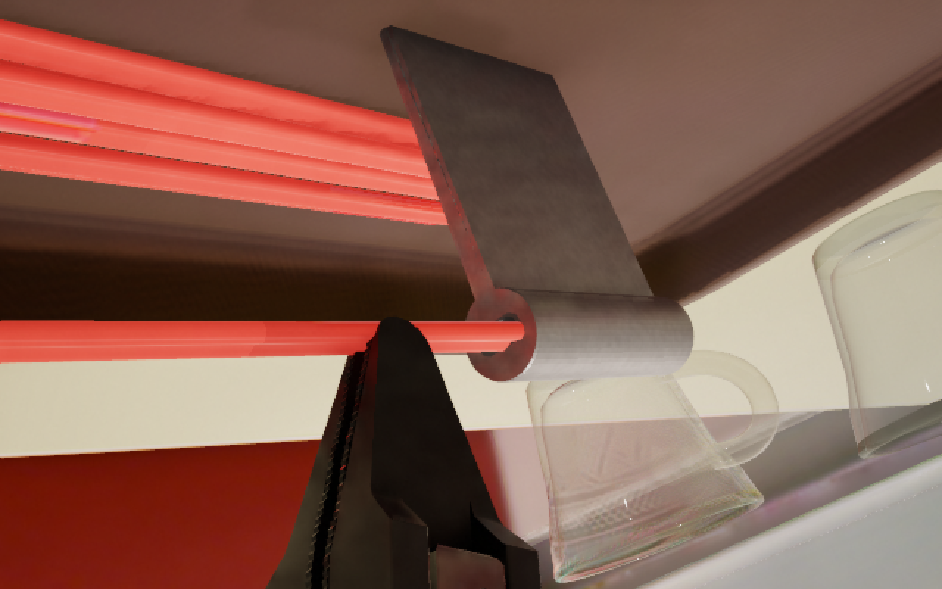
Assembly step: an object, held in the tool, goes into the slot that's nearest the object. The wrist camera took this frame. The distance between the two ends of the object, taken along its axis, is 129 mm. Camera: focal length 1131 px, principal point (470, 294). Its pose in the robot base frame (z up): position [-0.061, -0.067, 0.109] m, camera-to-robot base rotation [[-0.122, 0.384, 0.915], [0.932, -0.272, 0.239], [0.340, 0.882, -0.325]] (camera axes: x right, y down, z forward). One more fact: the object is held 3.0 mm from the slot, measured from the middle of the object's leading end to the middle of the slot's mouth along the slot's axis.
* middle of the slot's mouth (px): (499, 334)
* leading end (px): (509, 336)
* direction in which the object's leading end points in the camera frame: [0.74, 0.02, 0.67]
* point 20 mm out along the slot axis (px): (407, 333)
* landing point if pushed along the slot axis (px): (522, 336)
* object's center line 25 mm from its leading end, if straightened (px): (389, 335)
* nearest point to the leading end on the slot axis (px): (486, 334)

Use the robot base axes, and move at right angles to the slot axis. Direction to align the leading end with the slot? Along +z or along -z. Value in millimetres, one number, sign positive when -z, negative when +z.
+2.2

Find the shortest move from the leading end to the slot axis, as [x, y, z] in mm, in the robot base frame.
[2.9, -2.4, -2.2]

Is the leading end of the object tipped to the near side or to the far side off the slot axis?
near side

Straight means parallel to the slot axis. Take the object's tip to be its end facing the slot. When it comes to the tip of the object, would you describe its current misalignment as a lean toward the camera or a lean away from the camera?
Toward

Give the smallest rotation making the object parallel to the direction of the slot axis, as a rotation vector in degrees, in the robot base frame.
[-2, 2, -7]

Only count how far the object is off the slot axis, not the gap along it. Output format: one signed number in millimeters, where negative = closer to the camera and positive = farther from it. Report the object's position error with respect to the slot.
-4.3

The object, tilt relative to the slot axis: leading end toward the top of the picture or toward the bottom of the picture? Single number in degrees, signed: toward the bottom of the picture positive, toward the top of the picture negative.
-1
